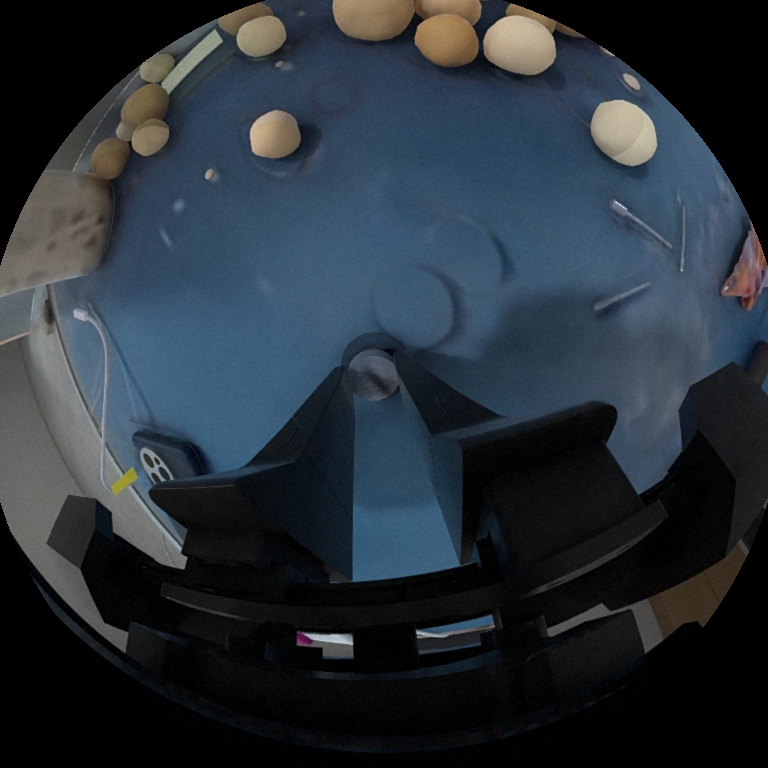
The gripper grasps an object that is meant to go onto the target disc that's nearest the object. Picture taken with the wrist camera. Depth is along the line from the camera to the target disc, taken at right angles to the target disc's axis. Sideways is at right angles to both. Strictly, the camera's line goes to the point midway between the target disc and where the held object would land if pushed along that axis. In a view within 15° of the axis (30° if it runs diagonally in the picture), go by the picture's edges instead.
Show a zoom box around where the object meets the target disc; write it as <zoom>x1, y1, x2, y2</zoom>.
<zoom>310, 320, 450, 460</zoom>
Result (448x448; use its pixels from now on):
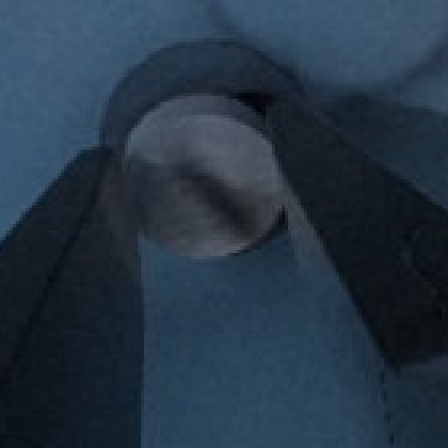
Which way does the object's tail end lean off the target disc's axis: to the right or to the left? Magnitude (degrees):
16 degrees right
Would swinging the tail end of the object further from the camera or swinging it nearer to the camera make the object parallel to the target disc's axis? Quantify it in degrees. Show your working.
Leading end at (202, 166)
10 mm back along its center line: (204, 207)
If it were straight, that would be at (186, 193)
The difference has a component of 4.3 px further from the camera
At about 7.92 px/mm, that's 4.3 / 7.92 = 0.5 mm
Its tail end leans asin(0.5 / 10) = 3° that way, so its leading end points nearer to the camera
Answer: 3 degrees nearer
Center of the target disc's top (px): (207, 152)
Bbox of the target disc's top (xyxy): [99, 41, 320, 256]
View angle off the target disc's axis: 20 degrees
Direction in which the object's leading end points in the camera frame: [-0.06, -0.52, 0.85]
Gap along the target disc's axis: 5.7 mm
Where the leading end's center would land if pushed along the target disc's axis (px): (210, 152)
